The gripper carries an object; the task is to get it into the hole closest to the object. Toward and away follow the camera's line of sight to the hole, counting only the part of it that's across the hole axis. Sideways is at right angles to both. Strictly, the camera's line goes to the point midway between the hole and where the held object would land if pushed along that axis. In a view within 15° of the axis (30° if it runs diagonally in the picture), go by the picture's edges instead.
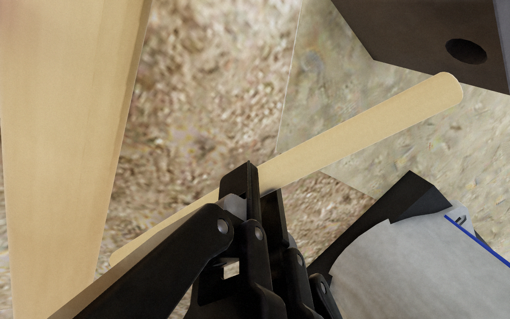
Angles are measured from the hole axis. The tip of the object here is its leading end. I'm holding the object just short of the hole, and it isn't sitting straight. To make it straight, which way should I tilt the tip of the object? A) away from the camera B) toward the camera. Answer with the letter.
A

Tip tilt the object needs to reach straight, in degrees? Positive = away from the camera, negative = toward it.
+2°

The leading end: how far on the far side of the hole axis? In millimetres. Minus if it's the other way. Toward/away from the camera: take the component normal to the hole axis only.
-3.3

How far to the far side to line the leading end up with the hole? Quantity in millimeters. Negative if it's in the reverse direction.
3.3
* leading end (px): (453, 85)
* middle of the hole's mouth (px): (465, 51)
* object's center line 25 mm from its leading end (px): (387, 120)
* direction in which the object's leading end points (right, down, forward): [0.79, -0.46, -0.41]

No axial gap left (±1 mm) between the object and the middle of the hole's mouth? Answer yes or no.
no
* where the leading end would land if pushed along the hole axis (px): (482, 54)
